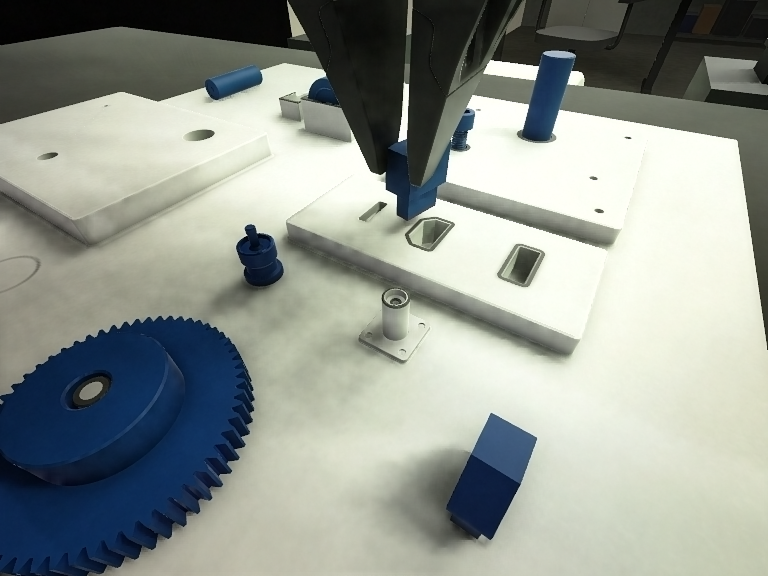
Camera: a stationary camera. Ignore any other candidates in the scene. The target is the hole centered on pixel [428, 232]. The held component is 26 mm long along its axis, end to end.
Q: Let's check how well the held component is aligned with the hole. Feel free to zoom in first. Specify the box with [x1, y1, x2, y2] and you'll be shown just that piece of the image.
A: [350, 150, 470, 270]
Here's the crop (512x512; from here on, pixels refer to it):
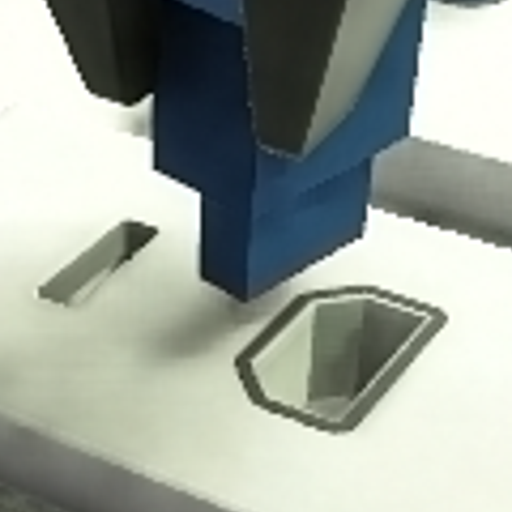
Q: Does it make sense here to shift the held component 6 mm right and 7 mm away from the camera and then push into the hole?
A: No. That move goes the wrong way. Shift the held component 6 mm right and 7 mm toward the camera. Then guide it straight in.
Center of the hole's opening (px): (335, 350)
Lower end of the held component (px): (275, 251)
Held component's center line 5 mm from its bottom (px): (278, 204)
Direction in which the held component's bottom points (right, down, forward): [0.00, 0.72, 0.70]
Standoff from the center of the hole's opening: 6 mm
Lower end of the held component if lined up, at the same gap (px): (340, 300)
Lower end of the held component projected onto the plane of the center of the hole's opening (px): (272, 301)
